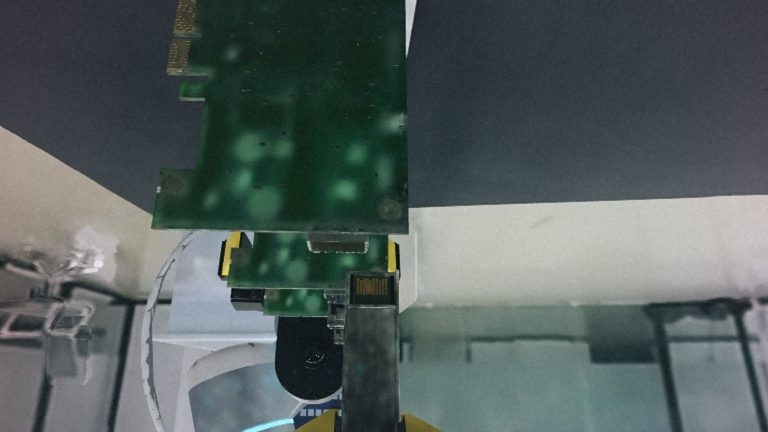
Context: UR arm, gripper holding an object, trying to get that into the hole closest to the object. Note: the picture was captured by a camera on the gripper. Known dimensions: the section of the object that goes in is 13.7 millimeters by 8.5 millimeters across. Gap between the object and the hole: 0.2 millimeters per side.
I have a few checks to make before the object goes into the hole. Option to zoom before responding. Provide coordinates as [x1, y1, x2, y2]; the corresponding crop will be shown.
[280, 172, 540, 432]
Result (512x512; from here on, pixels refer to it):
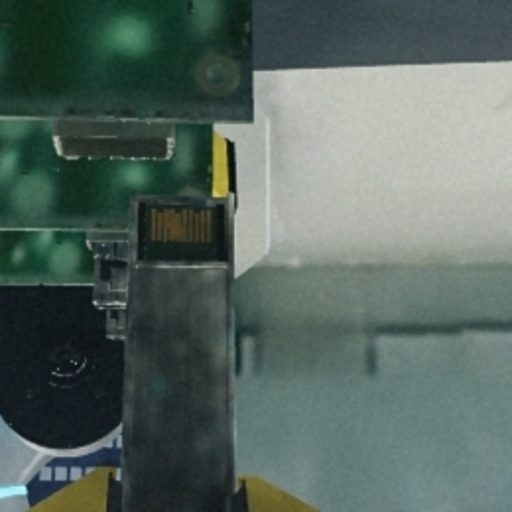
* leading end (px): (181, 193)
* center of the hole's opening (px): (114, 147)
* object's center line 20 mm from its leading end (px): (178, 347)
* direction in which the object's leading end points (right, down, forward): [0.00, -0.94, 0.34]
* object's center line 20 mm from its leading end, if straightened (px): (179, 347)
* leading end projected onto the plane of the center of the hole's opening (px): (181, 156)
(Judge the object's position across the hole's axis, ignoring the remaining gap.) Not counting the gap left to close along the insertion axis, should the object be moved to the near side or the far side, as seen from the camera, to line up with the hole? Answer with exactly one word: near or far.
near
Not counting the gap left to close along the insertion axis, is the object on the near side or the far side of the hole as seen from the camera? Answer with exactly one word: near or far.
far
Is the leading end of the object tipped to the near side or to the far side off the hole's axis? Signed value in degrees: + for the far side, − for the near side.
0
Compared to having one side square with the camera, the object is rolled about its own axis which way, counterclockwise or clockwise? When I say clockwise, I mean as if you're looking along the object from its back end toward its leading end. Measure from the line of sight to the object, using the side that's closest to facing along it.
clockwise
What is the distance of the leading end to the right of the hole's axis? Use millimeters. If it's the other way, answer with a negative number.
9
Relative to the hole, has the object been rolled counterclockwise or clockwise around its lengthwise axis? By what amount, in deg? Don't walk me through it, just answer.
2° clockwise
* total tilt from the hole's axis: 0°
